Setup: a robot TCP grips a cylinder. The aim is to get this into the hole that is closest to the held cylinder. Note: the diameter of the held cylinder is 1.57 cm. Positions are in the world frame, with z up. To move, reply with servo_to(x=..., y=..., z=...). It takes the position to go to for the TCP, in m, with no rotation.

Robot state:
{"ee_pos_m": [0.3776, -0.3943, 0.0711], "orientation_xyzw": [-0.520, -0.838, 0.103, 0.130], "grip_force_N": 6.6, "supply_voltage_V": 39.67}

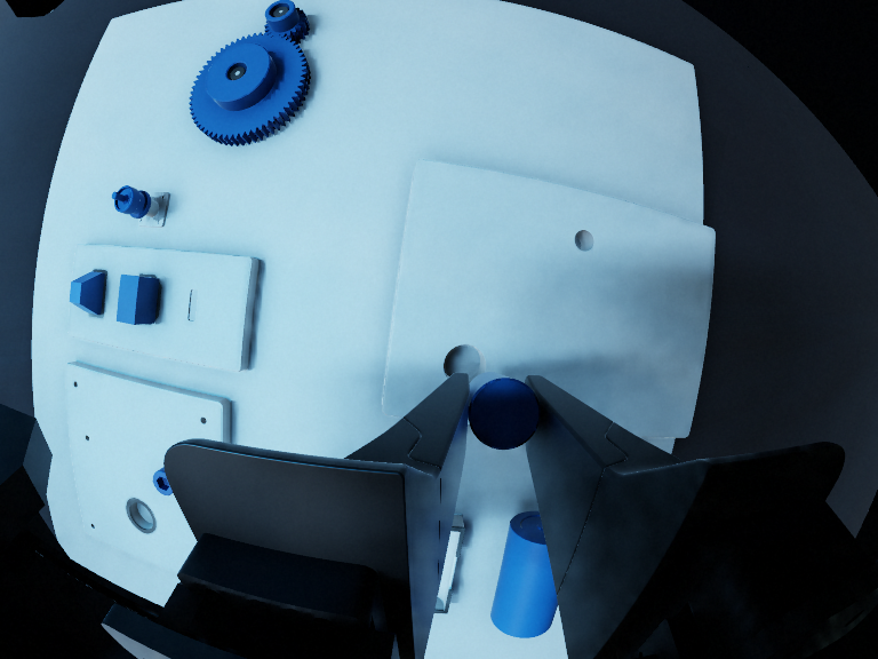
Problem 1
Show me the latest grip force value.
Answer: 6.6 N

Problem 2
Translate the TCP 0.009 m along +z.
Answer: servo_to(x=0.3776, y=-0.3943, z=0.0801)
